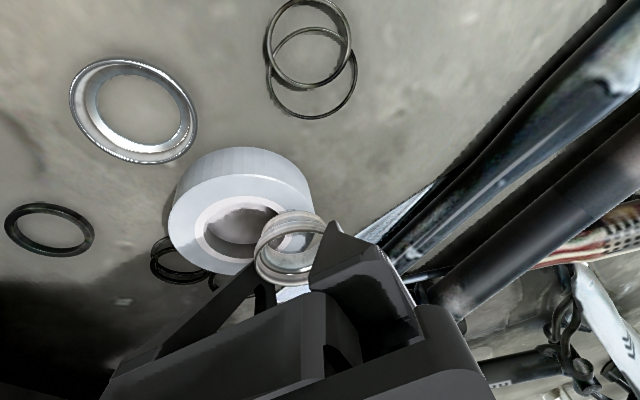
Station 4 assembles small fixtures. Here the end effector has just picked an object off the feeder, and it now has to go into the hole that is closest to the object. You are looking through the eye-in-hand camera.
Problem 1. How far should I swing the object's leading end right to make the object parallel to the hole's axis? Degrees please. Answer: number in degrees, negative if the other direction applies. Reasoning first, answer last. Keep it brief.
Leading end at (294, 234)
10 mm back along its center line: (296, 249)
If it were straight, that would be at (296, 249)
The difference has a component of 0.0 px left
At about 2.03 px/mm, that's 0.0 / 2.03 = 0.0 mm
Its back end leans asin(0.0 / 10) = 0° that way
Final answer: 0

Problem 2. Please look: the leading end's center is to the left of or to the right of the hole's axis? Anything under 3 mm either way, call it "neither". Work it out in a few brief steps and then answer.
Leading end at (294, 234), hole at (245, 232)
Gap along the axis ≈ 2.9 mm
Pushed straight in, it lands at (293, 230)
Its miss has a component of 48.1 px right
Scale that way ≈ 1.97 px/mm
Offset = 48.1 / 1.97 = 24.4 mm
Final answer: right
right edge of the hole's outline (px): (286, 229)
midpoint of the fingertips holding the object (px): (300, 249)
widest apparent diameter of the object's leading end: 66 px
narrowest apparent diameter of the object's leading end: 45 px
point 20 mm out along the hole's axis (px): (245, 264)
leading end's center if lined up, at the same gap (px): (245, 236)
